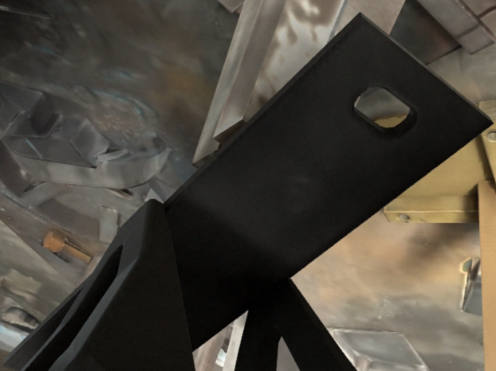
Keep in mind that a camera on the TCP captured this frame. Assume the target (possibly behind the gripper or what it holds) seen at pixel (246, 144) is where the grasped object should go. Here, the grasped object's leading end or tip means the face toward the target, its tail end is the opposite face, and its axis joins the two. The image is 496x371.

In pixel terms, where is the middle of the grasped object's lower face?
(205, 256)
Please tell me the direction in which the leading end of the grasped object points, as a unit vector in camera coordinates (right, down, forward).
[-0.02, -0.63, 0.78]
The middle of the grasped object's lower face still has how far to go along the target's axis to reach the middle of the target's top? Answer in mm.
38.7 mm
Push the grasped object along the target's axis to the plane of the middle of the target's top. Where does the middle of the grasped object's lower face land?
(247, 151)
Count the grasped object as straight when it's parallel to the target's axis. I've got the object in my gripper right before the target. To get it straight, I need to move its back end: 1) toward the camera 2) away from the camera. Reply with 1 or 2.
2
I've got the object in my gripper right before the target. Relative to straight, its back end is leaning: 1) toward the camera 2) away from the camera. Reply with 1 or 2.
1
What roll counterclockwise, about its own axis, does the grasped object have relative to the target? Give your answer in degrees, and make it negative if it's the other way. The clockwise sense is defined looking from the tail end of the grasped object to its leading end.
0
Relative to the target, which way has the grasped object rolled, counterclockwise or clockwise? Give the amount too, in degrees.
0 deg
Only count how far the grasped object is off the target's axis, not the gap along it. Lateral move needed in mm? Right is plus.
-1.1 mm
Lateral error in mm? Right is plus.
1.1 mm
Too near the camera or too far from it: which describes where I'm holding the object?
Too far from it.
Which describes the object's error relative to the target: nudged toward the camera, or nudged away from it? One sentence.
It's nudged away from the camera.
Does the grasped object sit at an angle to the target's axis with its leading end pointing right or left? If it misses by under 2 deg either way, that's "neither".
Left
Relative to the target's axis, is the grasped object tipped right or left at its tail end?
Right
